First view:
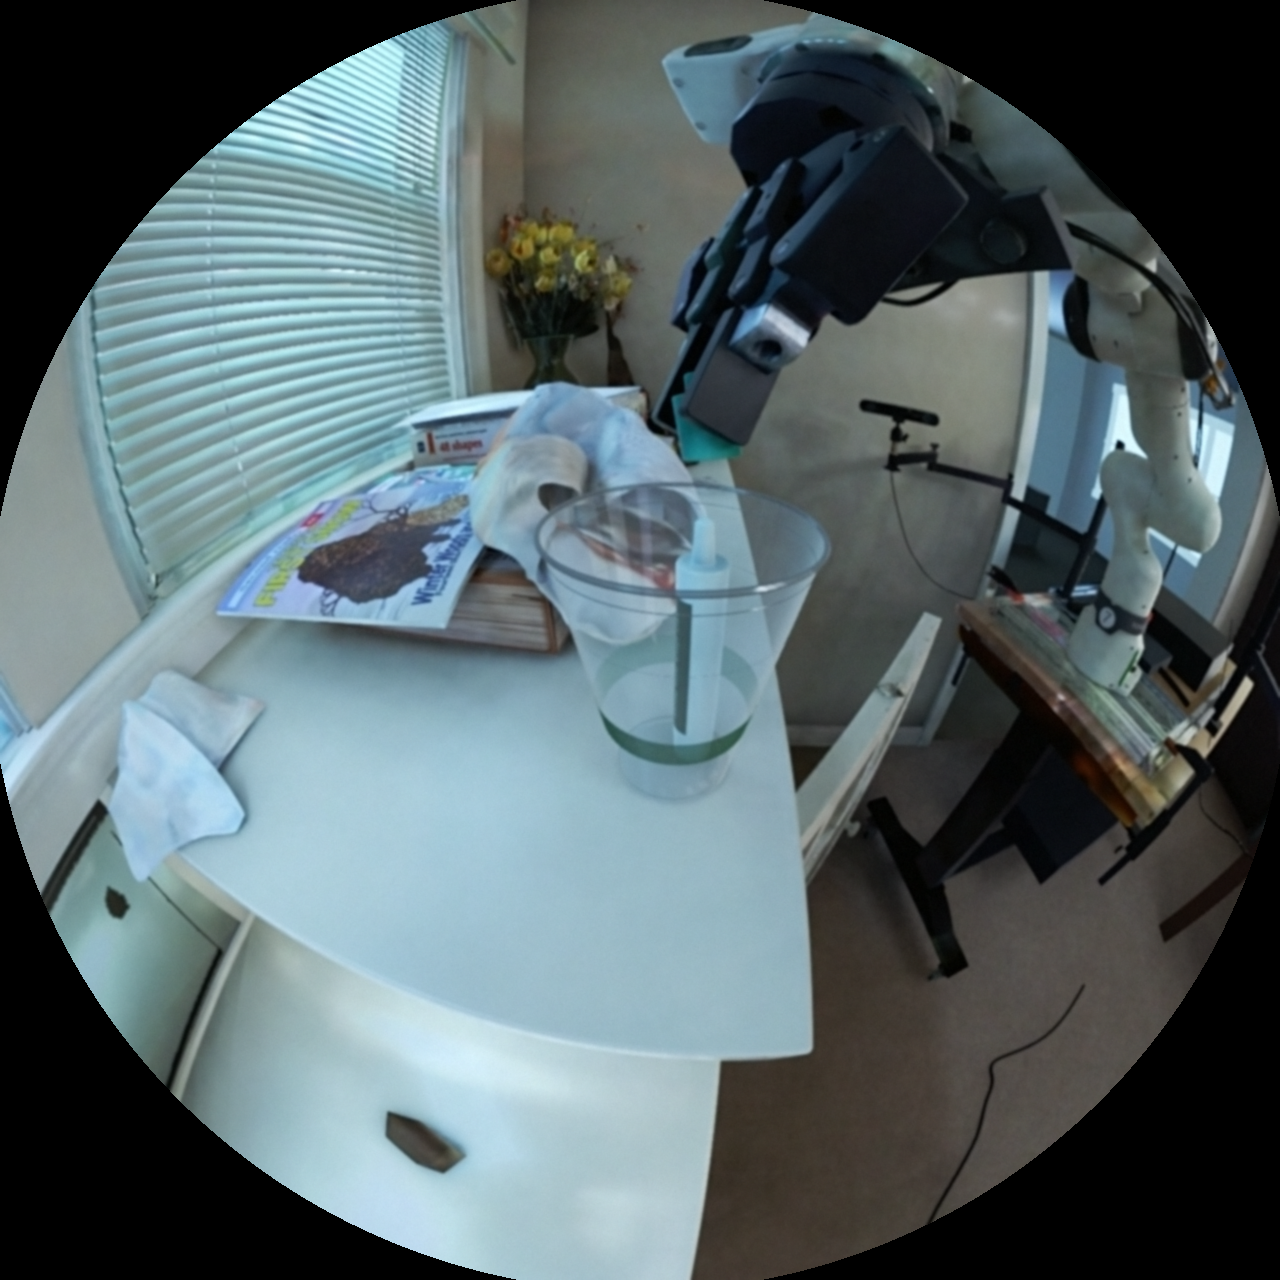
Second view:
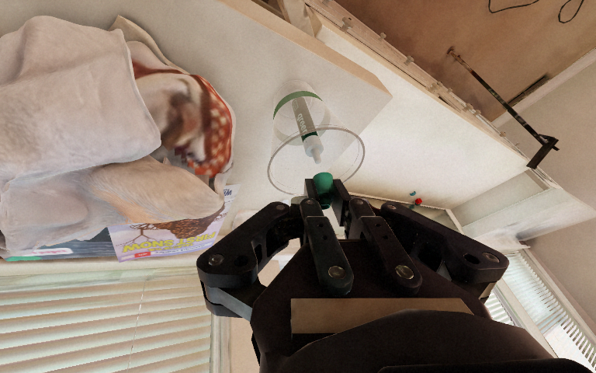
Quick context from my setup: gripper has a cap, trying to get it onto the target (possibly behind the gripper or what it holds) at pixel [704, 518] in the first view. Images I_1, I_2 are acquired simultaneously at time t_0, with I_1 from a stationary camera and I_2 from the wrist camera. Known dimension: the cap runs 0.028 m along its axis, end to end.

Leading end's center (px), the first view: (712, 458)
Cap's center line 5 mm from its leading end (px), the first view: (710, 443)
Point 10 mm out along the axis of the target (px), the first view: (706, 488)
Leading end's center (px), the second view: (322, 177)
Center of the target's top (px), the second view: (318, 163)
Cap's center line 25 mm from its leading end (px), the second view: (323, 204)
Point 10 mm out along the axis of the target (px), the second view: (321, 171)
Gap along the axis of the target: 19 mm
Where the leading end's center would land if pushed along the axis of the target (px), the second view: (316, 161)
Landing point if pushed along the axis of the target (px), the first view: (709, 515)

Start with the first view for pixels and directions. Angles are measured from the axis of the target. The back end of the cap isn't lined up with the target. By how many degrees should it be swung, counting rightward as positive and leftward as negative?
+8.8°

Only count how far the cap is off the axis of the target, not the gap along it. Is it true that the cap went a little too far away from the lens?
Yes

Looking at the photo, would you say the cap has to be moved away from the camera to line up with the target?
No

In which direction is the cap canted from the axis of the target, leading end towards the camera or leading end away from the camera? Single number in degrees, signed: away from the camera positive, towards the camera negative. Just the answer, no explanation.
-9.6
